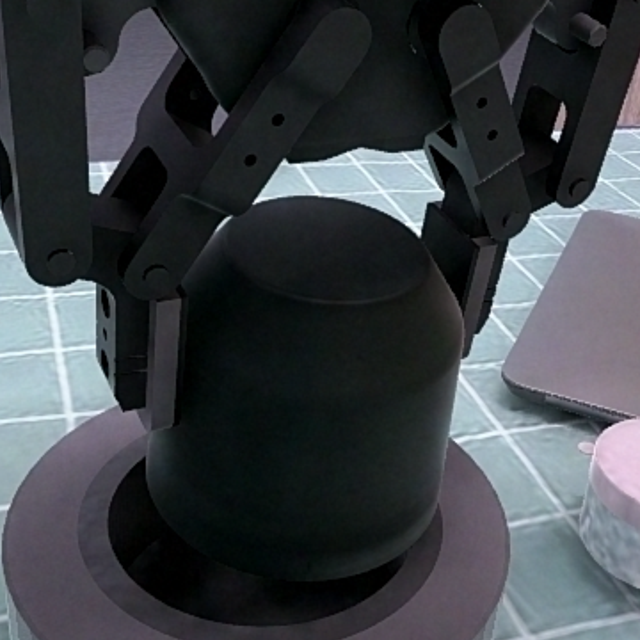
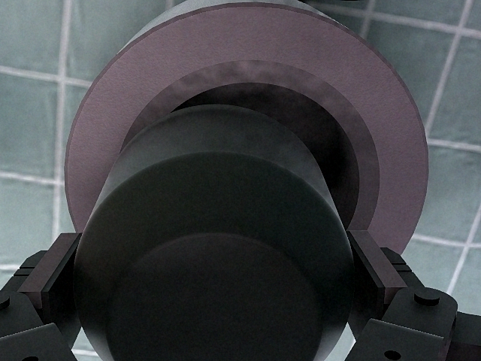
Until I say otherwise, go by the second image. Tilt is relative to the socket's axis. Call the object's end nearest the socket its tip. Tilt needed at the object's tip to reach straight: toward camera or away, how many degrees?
Toward, 6.3°

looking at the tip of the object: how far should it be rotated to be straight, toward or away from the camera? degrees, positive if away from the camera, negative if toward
-6.3°

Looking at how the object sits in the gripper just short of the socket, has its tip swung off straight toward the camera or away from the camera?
Its tip has swung 6.3° away from the camera.

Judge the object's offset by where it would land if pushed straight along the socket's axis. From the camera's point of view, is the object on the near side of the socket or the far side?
The far side.

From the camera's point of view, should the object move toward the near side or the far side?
Toward the near side.

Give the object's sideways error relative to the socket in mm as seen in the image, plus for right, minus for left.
-11.4 mm
